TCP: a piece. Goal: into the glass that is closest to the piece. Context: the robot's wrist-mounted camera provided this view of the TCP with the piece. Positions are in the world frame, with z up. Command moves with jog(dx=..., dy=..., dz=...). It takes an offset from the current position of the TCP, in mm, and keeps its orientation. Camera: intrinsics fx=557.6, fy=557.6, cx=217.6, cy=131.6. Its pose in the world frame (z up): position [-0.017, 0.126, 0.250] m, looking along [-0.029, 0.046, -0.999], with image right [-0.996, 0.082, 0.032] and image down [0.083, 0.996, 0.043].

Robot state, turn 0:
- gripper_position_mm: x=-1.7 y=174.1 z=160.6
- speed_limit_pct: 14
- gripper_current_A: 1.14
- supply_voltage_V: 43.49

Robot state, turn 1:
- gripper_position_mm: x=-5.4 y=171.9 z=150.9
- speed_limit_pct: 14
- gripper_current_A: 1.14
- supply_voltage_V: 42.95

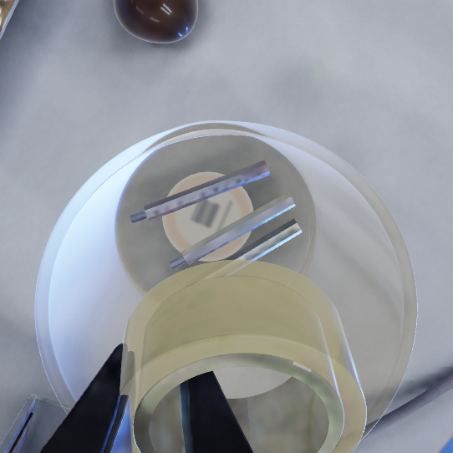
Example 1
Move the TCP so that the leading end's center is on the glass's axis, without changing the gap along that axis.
jog(dx=0.2, dy=-3.0, dz=0.0)
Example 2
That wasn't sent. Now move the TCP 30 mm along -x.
jog(dx=-30.0, dy=0.0, dz=0.0)
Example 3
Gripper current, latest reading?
1.14 A
